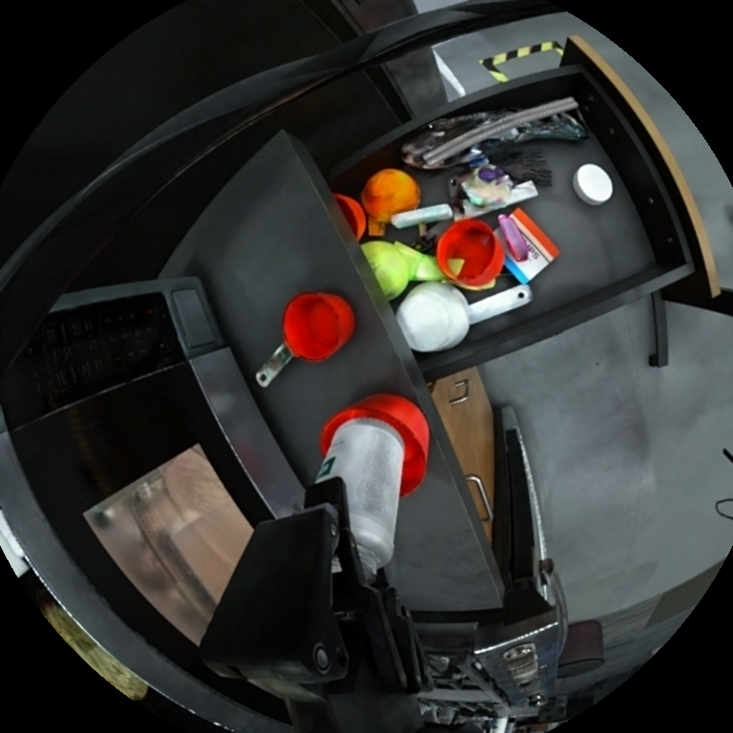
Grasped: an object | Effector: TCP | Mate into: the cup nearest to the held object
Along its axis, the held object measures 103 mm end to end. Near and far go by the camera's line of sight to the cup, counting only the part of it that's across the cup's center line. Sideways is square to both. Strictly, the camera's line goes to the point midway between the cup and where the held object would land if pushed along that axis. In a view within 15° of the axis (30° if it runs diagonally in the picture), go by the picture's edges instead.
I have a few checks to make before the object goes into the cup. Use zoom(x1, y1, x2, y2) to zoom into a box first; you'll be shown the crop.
zoom(220, 270, 570, 620)
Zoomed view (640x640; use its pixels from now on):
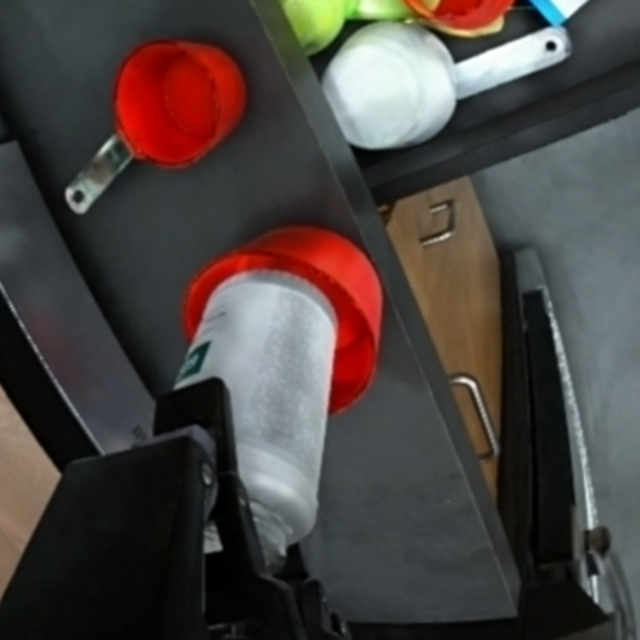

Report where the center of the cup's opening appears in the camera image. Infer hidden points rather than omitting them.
(273, 343)

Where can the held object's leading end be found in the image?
(272, 317)

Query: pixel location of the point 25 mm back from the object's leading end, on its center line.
(261, 361)

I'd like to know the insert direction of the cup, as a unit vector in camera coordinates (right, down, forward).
[0.38, -0.28, 0.88]

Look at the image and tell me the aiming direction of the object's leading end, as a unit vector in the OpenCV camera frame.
[0.17, -0.42, 0.89]

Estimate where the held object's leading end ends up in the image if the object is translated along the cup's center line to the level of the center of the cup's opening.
(283, 302)

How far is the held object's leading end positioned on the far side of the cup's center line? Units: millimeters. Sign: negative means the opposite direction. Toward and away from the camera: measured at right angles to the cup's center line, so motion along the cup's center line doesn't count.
-23

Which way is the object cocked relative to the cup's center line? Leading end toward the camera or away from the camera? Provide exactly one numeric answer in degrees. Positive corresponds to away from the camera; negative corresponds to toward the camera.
-1
